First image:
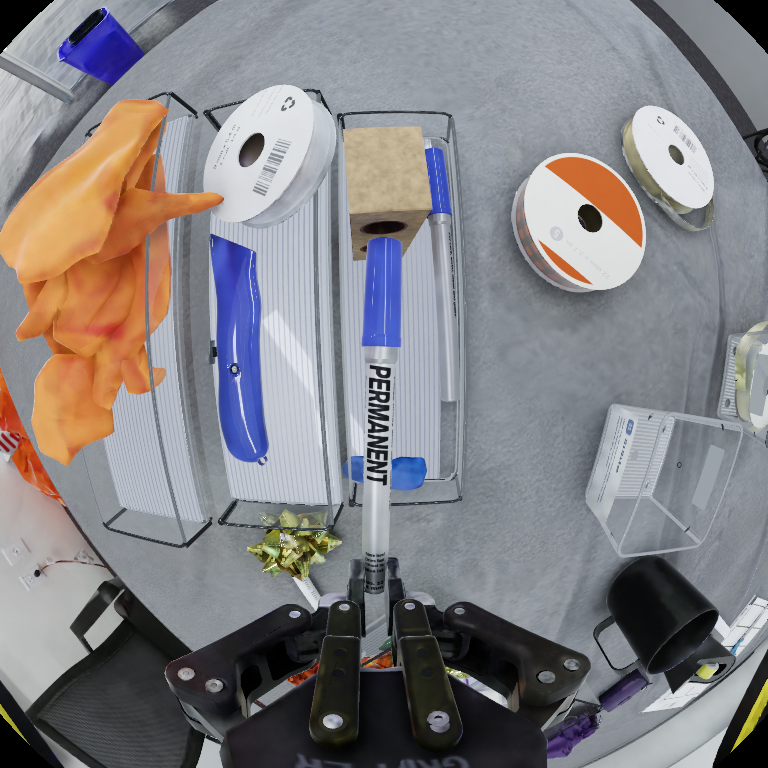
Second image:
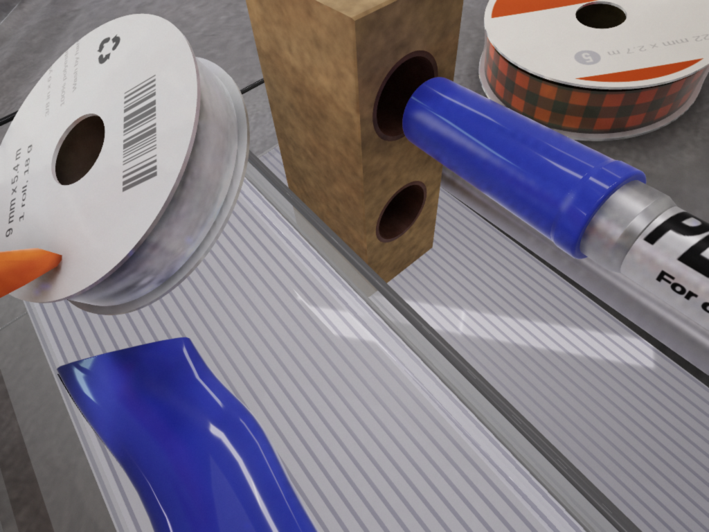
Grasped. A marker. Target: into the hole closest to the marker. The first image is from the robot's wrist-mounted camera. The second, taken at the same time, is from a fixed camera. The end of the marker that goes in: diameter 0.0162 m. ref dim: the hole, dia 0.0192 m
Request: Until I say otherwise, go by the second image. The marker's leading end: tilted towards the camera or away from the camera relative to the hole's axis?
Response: away

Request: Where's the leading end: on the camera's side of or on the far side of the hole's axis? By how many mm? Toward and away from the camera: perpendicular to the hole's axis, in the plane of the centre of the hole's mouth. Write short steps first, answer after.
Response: The second image: leading end at [428, 111], hole at [406, 98]
The first image: leading end at [384, 242], hole at [383, 228]
Let g be the gap along the axis, d the offset away from the second image's camera, and s the offset downward in the second image
s ≈ 0.1 mm
In the second image it looks 5.7 mm out along the axis: 0.82 g + 0.57 d = 5.7
In the first image it looks -0.2 mm across the axis (right is positive): 0.67 d - 0.74 s = -0.2
Solving: g = 7.1 mm, d = -0.2 mm
So: camera's side, 0.2 mm
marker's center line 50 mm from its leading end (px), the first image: [381, 353]
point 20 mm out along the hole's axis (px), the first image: [387, 270]
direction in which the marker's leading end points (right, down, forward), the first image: [0.03, -1.00, -0.05]
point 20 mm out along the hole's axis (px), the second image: [472, 135]
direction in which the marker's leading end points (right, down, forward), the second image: [-0.55, -0.58, 0.60]
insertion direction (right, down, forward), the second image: [-0.66, -0.58, 0.48]
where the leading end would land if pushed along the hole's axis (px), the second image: [405, 98]
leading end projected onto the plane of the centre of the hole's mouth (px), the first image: [383, 228]
